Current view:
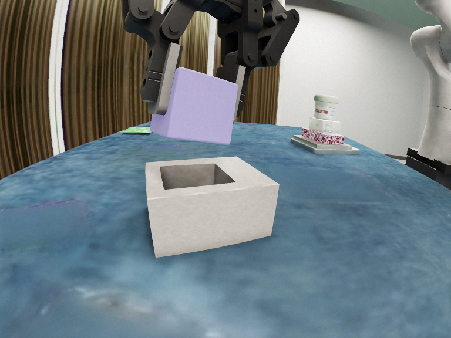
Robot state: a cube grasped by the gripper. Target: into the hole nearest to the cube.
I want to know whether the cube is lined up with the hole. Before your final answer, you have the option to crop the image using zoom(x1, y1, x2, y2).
zoom(100, 60, 310, 270)
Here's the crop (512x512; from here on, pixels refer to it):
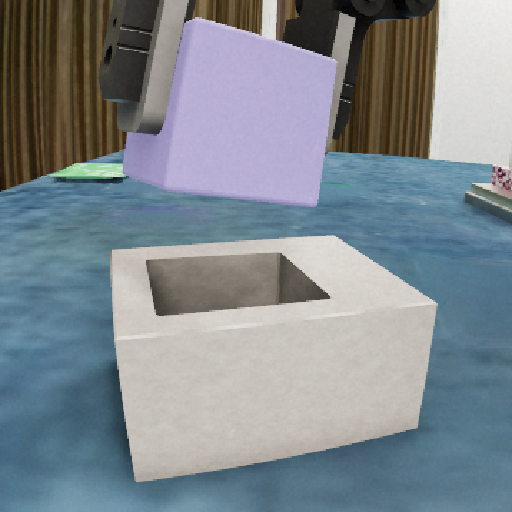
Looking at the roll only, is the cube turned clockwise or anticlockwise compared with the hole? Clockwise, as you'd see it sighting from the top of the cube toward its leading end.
anticlockwise
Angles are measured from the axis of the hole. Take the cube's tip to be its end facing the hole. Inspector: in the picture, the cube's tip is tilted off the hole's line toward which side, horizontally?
Left
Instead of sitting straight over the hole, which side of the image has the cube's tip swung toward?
Left
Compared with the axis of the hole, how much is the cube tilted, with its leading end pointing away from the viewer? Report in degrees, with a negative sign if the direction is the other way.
-7
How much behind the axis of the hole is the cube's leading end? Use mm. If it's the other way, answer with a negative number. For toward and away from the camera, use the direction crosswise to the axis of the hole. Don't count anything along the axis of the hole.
-8.2
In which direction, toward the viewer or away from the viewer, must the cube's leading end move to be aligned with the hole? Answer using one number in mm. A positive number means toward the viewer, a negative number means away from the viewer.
-8.2
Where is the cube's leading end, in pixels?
x=212, y=189
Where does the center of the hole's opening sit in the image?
x=228, y=277
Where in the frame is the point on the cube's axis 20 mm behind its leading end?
x=225, y=108
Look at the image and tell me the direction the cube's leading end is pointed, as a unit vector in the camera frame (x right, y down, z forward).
[-0.17, 0.97, 0.18]
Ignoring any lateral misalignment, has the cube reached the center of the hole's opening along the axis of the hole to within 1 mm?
no
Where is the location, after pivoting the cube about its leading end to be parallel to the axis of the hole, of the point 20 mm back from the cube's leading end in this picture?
x=213, y=107
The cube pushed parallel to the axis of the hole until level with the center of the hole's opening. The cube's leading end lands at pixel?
x=213, y=288
